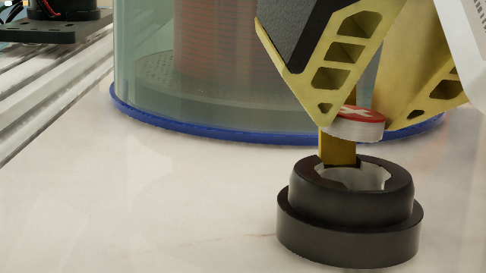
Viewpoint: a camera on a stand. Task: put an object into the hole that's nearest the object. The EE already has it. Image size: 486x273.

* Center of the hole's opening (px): (354, 172)
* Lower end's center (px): (350, 133)
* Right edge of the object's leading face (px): (381, 139)
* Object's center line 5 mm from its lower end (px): (353, 119)
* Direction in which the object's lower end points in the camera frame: [-0.14, 0.96, 0.25]
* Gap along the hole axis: 12.9 mm
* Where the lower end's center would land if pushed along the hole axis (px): (347, 168)
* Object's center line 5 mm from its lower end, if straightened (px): (351, 119)
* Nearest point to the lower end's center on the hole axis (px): (357, 137)

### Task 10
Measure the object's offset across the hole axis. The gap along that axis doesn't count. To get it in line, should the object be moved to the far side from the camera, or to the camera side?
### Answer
To the camera side, 4.2 mm.

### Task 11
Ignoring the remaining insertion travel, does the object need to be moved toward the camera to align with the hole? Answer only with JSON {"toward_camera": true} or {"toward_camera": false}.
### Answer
{"toward_camera": true}

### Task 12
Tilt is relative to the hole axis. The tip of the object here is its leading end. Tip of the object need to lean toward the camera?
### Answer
No

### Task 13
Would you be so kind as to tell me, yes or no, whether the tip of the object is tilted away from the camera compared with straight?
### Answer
No

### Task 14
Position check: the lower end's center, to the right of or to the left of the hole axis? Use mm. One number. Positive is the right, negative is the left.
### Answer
-2.6

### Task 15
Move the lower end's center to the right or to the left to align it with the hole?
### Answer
Right
